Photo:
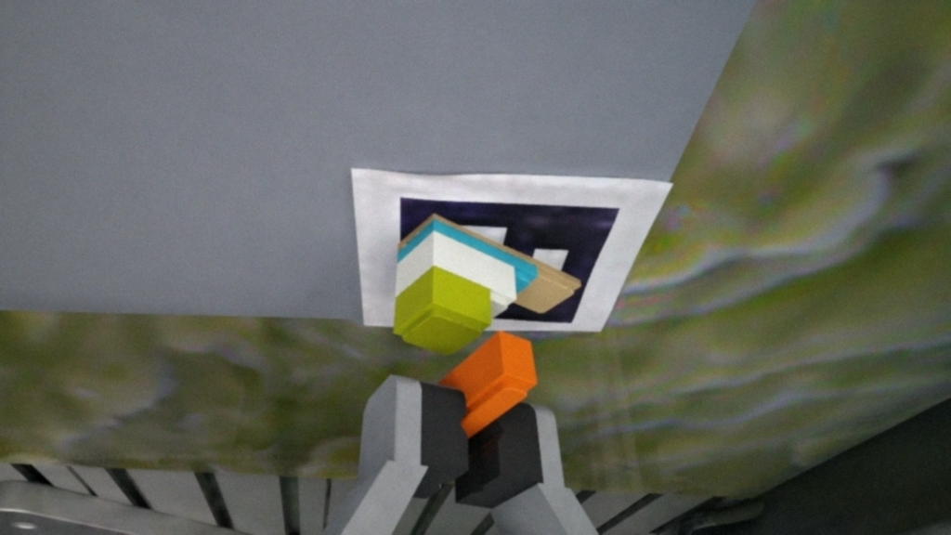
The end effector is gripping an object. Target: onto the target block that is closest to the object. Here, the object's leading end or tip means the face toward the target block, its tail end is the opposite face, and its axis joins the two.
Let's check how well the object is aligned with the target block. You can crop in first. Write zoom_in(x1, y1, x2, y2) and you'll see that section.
zoom_in(370, 260, 600, 490)
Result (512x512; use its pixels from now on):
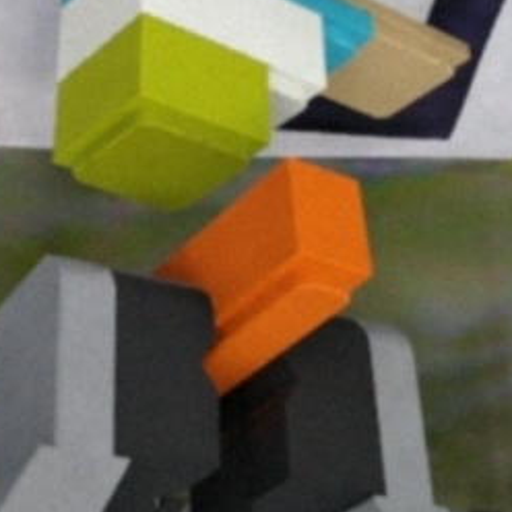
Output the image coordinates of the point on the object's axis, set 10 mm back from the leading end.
(228, 350)
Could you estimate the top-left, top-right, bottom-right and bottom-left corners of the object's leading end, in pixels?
(97, 318), (287, 155), (358, 180), (164, 336)
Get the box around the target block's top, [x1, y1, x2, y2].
[63, 118, 259, 216]
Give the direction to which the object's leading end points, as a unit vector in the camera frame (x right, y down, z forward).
[-0.07, -0.75, 0.65]
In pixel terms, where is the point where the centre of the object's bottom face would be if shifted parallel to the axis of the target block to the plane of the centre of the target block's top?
(219, 160)
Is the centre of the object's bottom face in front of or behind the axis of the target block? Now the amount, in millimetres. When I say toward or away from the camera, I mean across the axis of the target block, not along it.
1.9 mm in front
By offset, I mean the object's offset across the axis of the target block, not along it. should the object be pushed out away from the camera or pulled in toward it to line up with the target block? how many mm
pushed out away from the camera, 1.9 mm
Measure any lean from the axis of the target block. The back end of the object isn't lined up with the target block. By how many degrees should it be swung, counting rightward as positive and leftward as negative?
-3°
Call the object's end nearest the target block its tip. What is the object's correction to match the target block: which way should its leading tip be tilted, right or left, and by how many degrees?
Right, 3 degrees
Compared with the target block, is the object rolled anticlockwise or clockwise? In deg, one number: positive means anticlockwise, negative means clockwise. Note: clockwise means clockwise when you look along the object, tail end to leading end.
3
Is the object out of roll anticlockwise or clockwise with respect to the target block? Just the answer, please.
anticlockwise
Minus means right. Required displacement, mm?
5.7 mm
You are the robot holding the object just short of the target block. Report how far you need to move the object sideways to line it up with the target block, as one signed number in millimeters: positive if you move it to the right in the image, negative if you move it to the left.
-5.7 mm
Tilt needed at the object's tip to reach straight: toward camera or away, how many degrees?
Toward, 5°
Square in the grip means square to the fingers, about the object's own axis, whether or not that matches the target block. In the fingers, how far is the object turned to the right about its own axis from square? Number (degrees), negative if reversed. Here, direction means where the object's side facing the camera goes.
6
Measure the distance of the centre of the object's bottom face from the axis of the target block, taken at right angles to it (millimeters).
6.0
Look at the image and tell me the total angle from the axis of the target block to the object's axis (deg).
6
